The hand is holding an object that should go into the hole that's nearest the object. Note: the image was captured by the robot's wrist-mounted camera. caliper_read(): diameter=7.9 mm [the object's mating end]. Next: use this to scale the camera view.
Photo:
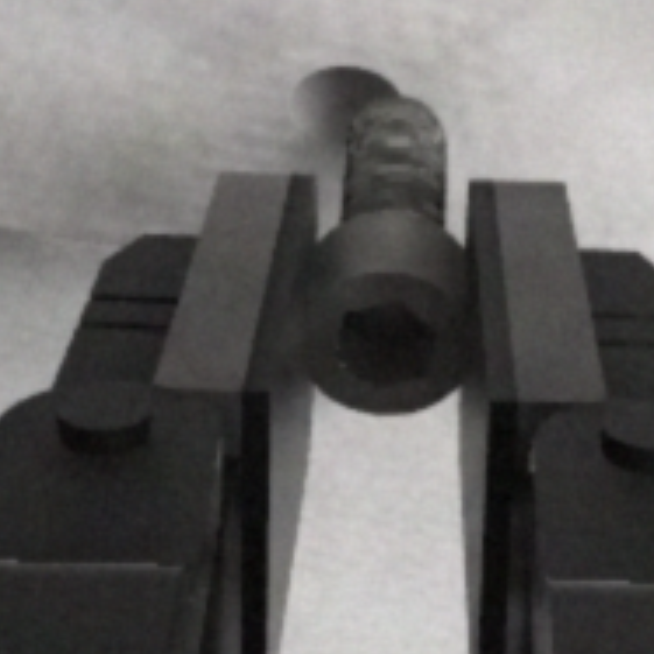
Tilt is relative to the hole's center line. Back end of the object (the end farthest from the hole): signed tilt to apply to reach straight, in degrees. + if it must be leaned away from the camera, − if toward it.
16°
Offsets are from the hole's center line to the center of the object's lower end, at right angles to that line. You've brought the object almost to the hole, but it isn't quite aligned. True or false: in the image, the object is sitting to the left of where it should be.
False
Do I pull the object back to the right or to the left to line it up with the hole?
left
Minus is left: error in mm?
4 mm
